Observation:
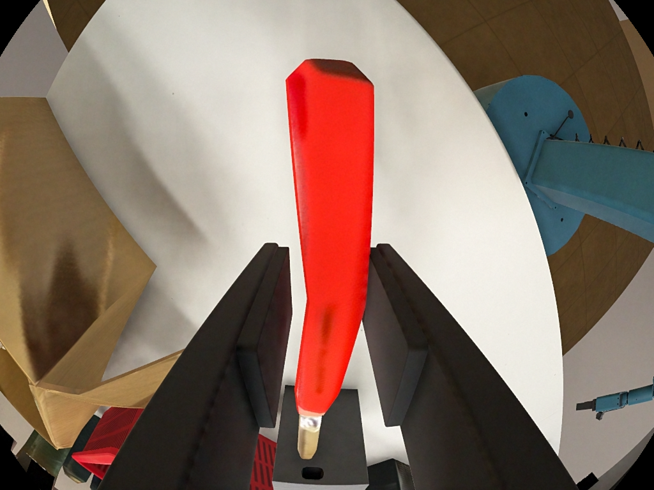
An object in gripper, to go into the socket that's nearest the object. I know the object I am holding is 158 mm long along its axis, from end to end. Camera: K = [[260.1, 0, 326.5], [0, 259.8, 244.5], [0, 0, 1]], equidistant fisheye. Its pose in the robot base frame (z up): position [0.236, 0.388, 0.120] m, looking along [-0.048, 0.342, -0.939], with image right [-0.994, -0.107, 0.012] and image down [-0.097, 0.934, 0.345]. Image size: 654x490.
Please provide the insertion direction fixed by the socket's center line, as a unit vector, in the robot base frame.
[-0.01, 1.00, 0.00]

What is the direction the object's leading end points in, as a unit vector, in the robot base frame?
[-0.02, 1.00, 0.08]

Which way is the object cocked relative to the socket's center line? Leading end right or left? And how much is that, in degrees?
1.3 degrees right

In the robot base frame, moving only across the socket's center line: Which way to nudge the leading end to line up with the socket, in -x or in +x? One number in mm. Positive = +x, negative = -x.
-4

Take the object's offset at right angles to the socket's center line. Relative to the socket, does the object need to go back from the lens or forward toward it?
Forward toward the lens, 4 mm.

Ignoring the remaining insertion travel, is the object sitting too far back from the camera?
Yes.

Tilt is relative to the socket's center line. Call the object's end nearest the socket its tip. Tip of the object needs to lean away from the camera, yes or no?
Yes

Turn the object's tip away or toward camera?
away

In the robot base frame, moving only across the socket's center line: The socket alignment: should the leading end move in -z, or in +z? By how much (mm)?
4 mm +z

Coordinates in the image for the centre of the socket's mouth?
(312, 473)

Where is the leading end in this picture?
(306, 455)

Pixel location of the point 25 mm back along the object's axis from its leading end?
(307, 431)

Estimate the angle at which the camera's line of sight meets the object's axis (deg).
27.8

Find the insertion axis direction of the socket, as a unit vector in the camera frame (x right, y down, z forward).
[-0.10, 0.93, 0.34]

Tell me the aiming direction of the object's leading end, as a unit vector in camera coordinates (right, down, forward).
[-0.08, 0.96, 0.27]

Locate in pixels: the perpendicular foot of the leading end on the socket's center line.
(314, 463)

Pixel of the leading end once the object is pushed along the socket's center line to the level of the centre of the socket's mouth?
(305, 466)
